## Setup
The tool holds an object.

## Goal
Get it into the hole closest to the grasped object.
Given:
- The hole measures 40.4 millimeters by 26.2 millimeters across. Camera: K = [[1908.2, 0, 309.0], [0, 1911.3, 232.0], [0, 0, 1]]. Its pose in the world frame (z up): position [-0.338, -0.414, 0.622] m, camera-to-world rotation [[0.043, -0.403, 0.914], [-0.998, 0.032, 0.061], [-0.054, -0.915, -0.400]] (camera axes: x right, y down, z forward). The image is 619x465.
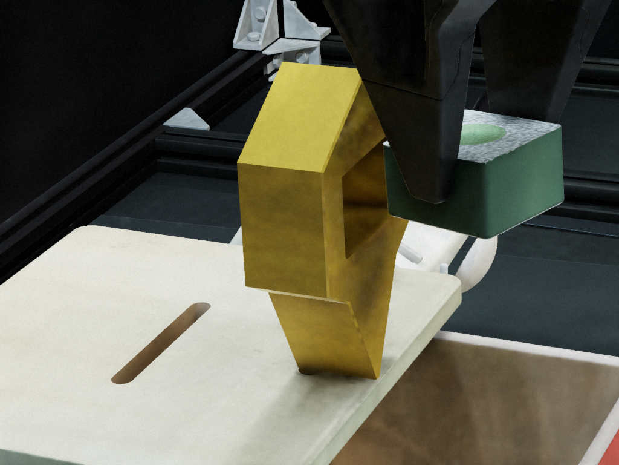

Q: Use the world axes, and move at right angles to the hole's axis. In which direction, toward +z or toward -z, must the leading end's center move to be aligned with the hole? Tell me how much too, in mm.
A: -z, 11 mm
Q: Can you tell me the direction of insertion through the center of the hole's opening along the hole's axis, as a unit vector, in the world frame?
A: [0.37, 0.93, 0.00]
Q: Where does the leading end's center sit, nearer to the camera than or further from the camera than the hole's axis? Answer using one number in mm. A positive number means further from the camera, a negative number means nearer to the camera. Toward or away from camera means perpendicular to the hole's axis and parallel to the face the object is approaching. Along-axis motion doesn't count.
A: -2
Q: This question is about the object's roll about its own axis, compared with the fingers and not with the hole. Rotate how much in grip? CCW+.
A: -5.5°
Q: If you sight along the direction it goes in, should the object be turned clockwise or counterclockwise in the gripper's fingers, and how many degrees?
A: Clockwise, 5.5 degrees
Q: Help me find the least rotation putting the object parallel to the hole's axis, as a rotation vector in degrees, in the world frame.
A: [3, -1, 19]
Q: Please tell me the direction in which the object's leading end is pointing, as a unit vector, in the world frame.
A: [0.64, 0.76, -0.06]
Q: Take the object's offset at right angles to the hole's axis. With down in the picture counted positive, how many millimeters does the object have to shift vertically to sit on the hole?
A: 11 mm
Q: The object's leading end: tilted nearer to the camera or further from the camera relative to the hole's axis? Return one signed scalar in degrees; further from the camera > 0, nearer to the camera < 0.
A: 18.4
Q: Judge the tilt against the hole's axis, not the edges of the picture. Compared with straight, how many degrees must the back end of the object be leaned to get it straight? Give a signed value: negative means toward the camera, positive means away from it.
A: +18.4°
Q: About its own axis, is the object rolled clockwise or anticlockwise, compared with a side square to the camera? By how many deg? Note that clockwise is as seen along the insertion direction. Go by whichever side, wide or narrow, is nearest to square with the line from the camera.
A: anticlockwise, 23.9°
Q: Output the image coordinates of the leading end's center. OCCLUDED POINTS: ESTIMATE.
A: (423, 161)
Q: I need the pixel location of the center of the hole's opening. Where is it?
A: (370, 193)
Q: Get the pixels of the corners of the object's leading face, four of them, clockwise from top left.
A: (379, 143), (460, 108), (464, 178), (385, 216)
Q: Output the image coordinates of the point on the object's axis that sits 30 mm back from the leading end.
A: (507, 178)
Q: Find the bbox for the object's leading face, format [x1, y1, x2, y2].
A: [379, 108, 464, 216]
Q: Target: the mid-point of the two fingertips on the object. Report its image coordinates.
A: (476, 182)
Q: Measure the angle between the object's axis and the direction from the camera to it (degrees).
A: 51.7°
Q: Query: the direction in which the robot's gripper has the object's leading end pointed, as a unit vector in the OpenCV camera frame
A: [-0.73, -0.18, 0.66]
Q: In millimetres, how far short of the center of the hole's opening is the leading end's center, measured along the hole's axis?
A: 16 mm
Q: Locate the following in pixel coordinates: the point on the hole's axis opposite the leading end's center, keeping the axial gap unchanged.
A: (421, 199)
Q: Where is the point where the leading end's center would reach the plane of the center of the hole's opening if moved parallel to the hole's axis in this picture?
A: (372, 155)
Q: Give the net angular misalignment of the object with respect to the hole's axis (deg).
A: 18.9°
